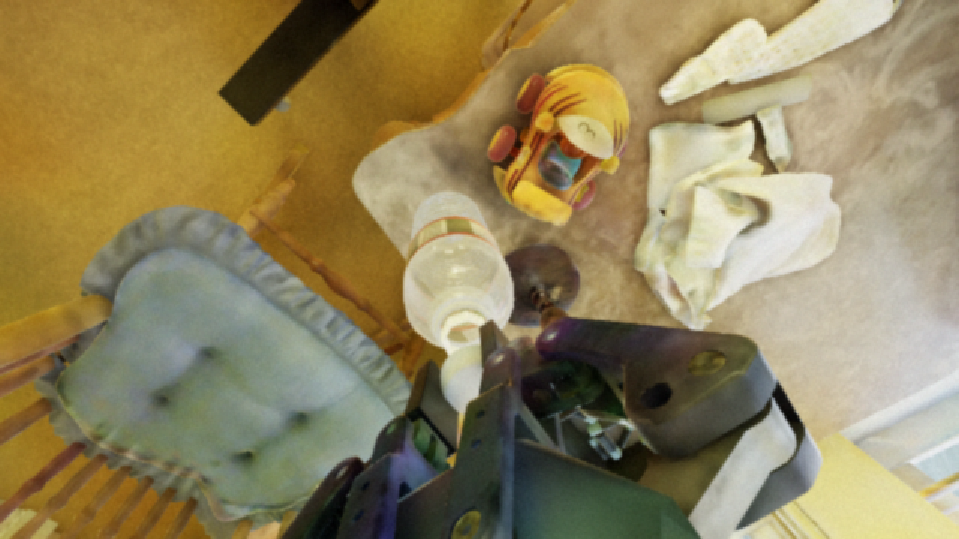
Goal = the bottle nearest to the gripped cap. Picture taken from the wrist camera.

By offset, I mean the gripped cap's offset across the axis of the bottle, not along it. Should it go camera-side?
Yes.

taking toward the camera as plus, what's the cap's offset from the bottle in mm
-4 mm

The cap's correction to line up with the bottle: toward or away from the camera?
Toward

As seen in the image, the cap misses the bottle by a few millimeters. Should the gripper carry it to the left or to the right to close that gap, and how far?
To the left, 1 mm

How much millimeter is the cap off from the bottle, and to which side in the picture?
1 mm to the right
